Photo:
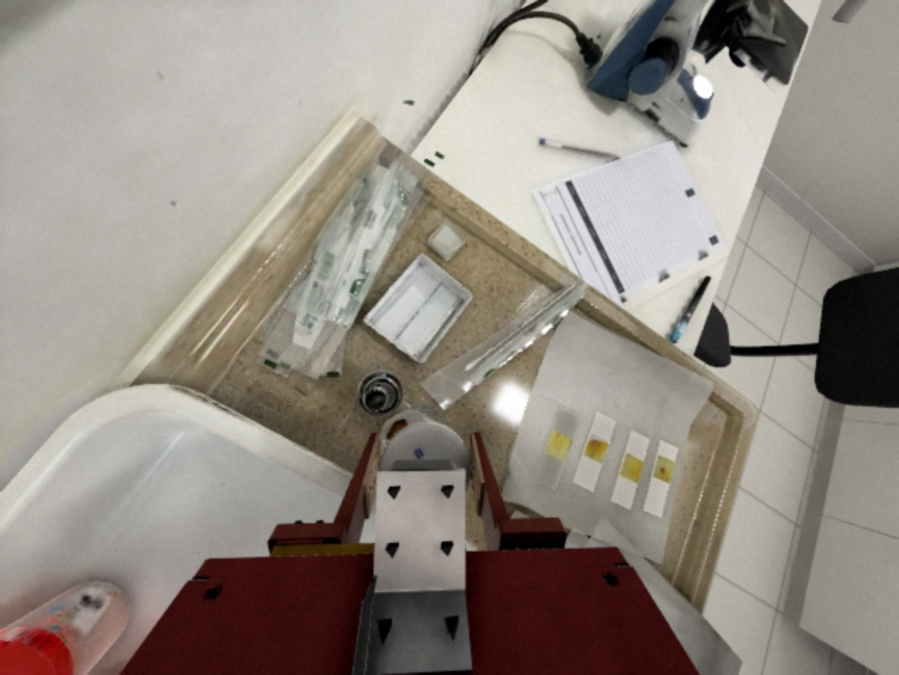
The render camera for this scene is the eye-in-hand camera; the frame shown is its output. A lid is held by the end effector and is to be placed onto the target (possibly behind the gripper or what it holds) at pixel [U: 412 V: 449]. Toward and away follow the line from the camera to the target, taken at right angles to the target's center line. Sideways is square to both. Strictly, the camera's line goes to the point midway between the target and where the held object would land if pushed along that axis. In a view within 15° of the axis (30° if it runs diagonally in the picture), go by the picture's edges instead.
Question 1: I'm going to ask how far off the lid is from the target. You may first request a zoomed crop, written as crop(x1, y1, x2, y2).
crop(360, 360, 520, 520)
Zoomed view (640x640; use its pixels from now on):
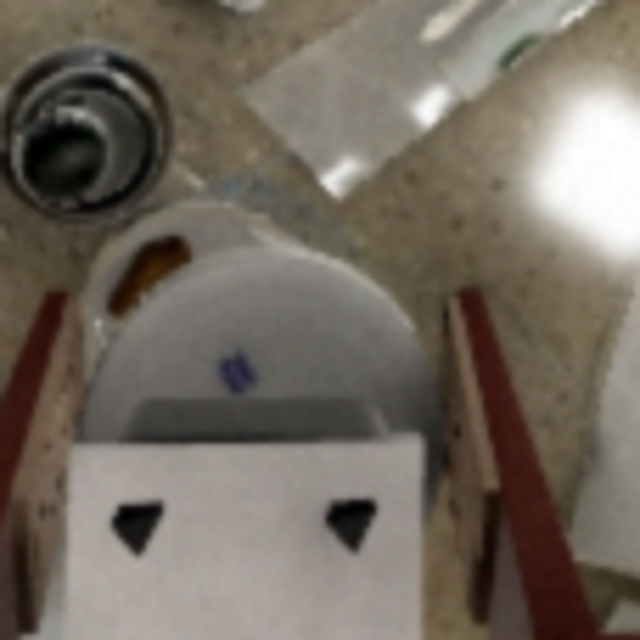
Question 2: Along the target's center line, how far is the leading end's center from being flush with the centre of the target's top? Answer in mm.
Unclear when looking along the axis: probably 20 to 44 mm. A side view would settle it.
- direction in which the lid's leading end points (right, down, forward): [-0.06, 0.12, 0.99]
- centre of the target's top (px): (212, 357)
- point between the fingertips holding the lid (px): (264, 357)
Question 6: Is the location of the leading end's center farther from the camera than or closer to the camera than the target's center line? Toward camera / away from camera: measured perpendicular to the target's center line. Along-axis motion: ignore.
farther
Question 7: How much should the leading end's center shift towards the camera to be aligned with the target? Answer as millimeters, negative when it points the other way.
5
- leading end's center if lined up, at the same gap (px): (234, 403)
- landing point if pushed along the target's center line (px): (237, 376)
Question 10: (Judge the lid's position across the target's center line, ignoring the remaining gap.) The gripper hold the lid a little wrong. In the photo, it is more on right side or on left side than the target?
Right side
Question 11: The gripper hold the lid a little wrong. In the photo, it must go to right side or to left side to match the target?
Left side
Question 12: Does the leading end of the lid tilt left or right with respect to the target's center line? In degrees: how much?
right, 9 deg
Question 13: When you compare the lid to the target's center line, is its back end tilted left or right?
left
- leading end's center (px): (264, 426)
